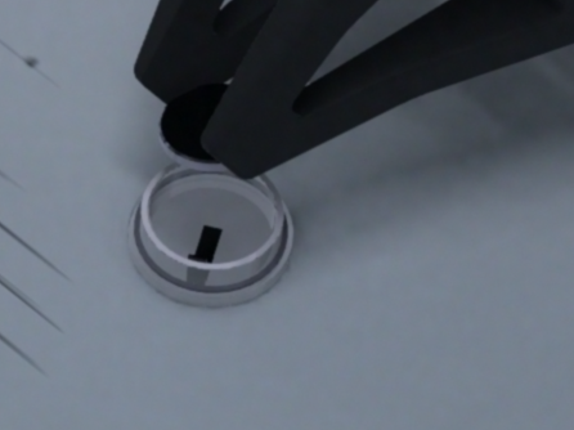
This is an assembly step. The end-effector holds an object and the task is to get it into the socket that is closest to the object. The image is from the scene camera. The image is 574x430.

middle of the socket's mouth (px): (212, 211)
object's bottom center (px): (216, 134)
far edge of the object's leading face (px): (220, 95)
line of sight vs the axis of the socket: 37°
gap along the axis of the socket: 22 mm
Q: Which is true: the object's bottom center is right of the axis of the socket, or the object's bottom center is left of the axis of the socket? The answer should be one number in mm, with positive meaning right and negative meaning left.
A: 0
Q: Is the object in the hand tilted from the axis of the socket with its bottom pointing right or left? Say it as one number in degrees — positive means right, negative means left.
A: +6
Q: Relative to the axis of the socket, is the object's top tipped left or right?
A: left
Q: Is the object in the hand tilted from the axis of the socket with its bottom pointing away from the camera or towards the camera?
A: towards
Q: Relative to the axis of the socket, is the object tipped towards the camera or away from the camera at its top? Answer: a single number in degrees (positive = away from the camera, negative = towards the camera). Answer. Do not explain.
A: +8
